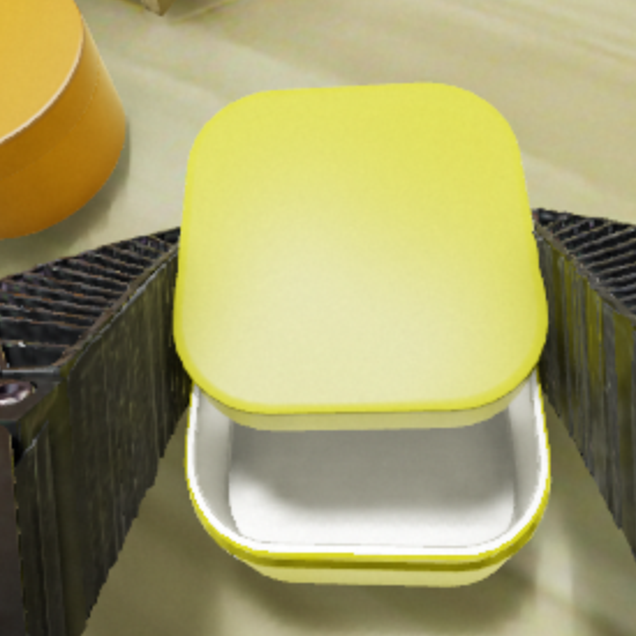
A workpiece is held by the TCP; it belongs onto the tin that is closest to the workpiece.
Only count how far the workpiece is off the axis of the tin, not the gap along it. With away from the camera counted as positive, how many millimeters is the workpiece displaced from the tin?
17 mm
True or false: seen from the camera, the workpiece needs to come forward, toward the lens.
True
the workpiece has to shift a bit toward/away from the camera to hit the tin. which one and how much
toward, 17 mm
